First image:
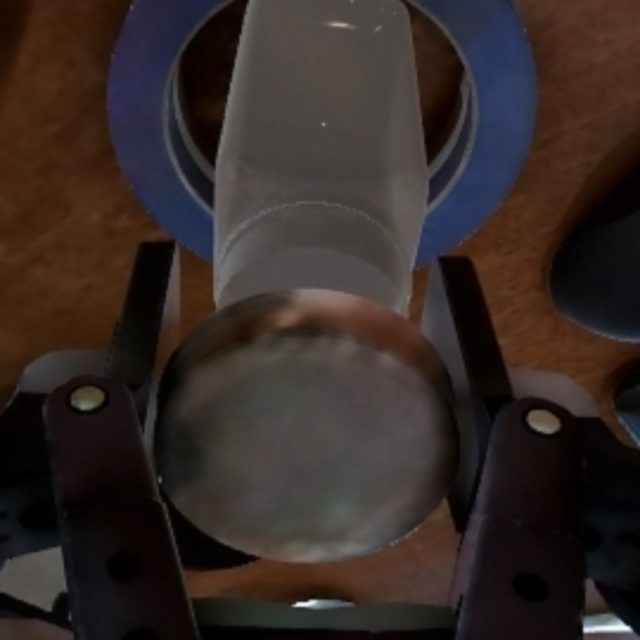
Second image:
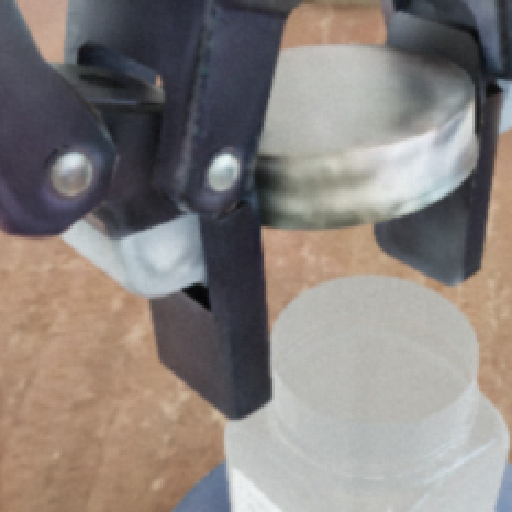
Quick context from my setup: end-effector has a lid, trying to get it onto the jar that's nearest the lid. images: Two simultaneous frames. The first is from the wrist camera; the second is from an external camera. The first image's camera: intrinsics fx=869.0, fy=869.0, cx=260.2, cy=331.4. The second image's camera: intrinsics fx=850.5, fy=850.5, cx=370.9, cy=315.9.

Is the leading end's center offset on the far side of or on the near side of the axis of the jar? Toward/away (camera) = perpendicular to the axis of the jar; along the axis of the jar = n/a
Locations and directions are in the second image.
Far side
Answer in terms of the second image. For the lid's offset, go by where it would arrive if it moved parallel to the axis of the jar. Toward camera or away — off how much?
7.1 mm away from the camera.
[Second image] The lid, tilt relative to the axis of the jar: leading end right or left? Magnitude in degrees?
6.6 deg right
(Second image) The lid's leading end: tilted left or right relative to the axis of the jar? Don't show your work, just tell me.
Right
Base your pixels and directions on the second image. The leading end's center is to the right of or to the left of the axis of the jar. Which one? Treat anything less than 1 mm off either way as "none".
Left
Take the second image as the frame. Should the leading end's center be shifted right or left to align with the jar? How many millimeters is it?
8.8 mm right
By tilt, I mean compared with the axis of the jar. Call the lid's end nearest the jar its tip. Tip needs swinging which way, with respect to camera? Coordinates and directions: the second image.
Away from the camera.
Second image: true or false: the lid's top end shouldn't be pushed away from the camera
true
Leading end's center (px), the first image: (304, 413)
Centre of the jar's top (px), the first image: (311, 324)
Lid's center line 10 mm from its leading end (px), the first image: (303, 457)
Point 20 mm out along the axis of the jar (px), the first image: (307, 403)
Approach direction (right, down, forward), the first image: [0.07, -0.69, 0.72]
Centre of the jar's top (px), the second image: (375, 342)
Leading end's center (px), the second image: (330, 157)
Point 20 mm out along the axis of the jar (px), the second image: (382, 251)
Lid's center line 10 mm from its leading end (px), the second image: (324, 95)
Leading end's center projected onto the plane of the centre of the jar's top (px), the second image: (326, 312)
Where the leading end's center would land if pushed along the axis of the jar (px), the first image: (310, 278)
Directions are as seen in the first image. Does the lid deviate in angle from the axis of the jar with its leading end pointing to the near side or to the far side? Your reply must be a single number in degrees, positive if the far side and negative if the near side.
+9.4
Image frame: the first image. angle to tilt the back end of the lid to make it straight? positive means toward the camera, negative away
-9.4°
